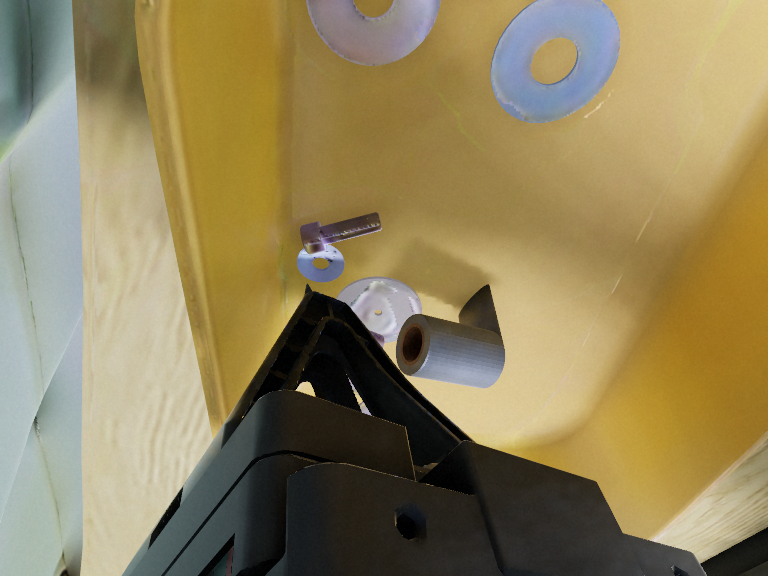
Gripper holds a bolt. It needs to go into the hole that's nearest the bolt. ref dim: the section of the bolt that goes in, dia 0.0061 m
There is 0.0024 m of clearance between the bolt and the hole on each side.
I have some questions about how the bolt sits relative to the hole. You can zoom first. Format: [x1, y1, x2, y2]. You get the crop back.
[350, 290, 450, 390]
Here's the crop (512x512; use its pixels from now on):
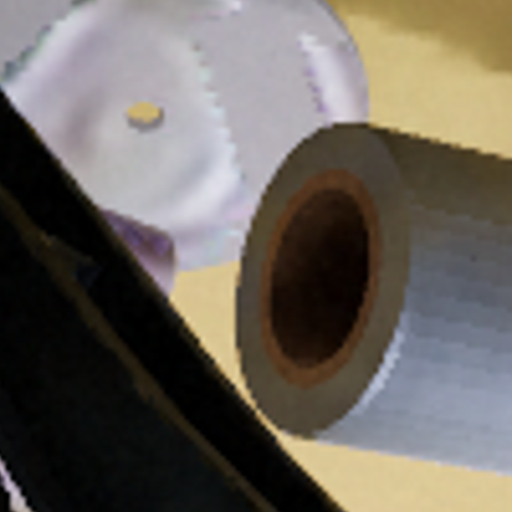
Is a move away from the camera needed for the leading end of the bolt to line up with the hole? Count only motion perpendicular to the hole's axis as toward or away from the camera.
no
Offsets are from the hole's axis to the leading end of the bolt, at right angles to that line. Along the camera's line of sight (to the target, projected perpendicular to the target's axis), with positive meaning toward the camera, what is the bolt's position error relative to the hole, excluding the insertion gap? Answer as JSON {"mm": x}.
{"mm": -6.9}
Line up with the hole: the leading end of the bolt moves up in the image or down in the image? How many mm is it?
2.1 mm up
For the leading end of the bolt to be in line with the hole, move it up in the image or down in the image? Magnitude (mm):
2.1 mm up
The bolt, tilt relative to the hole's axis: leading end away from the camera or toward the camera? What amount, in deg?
0°
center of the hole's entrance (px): [318, 277]
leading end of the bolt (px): [155, 280]
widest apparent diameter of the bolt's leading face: 100 px
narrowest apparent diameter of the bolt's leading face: 48 px
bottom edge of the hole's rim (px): [300, 367]
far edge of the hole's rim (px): [271, 268]
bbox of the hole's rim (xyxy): [269, 187, 370, 368]
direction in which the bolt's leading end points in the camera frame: [0.83, 0.34, 0.45]
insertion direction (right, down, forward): [0.86, 0.22, 0.46]
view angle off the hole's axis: 58°
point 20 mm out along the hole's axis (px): [26, 216]
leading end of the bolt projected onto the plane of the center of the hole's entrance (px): [254, 299]
